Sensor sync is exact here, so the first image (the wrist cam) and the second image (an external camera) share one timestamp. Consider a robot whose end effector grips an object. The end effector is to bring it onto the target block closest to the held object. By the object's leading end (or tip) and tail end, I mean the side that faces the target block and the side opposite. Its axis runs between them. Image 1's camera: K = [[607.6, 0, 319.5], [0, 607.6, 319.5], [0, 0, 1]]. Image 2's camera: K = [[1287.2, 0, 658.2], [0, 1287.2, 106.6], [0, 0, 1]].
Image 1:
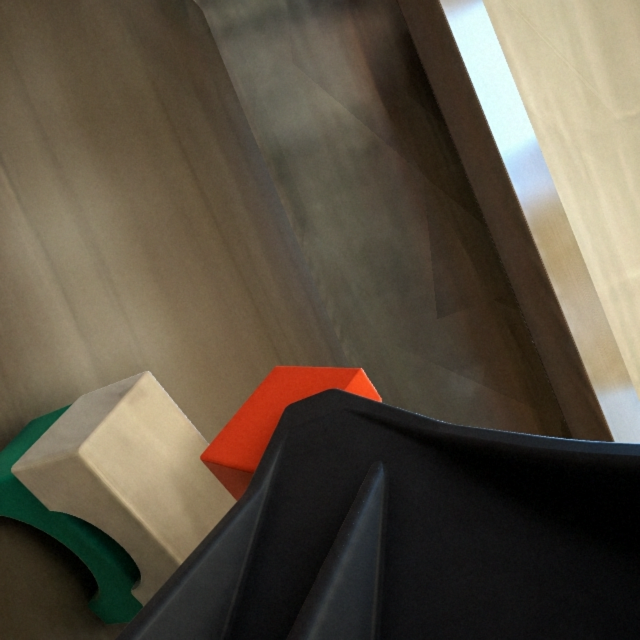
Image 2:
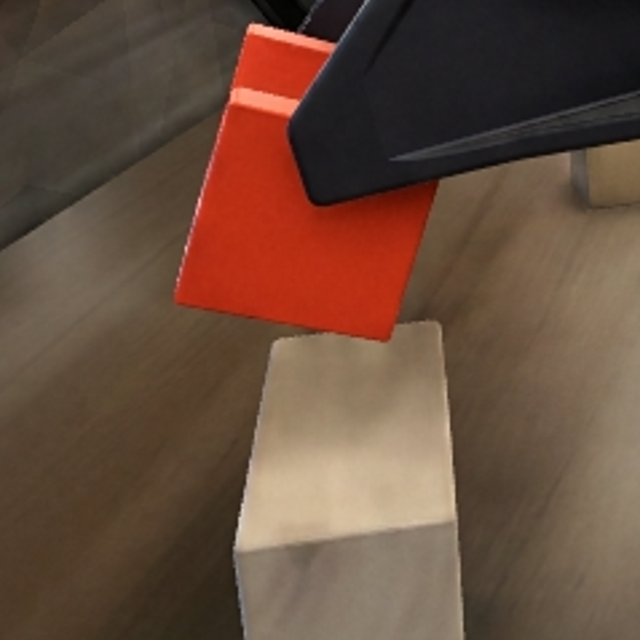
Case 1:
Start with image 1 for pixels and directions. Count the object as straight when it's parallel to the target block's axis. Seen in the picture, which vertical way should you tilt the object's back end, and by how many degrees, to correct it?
Up, 16°
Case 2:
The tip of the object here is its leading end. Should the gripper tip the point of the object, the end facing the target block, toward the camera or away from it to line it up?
Toward the camera
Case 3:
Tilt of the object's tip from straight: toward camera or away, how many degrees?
Away, 14°
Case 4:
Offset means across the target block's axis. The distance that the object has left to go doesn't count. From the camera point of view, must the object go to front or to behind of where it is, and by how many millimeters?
To front, 14.5 mm
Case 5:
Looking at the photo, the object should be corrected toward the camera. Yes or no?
Yes
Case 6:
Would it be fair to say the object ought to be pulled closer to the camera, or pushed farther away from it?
pulled
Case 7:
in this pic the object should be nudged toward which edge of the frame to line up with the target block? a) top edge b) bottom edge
a
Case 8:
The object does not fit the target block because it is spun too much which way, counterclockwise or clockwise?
counterclockwise
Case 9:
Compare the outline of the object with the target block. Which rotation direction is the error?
Counterclockwise
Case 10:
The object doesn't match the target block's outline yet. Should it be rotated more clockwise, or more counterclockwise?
It should be rotated more clockwise.
